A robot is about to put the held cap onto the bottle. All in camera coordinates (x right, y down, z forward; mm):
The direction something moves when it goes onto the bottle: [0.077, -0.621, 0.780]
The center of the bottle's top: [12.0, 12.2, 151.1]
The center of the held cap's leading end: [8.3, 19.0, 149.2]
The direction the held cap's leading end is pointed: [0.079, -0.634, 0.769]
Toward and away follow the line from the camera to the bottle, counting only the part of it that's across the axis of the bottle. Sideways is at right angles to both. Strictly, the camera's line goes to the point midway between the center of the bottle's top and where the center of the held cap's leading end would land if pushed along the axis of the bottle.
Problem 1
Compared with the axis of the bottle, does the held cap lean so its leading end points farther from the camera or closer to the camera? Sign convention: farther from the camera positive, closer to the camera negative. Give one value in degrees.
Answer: -1
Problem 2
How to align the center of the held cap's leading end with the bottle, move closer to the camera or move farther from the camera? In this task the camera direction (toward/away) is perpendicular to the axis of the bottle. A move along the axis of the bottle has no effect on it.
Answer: Closer
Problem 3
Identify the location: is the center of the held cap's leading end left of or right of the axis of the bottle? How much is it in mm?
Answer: 3 mm left
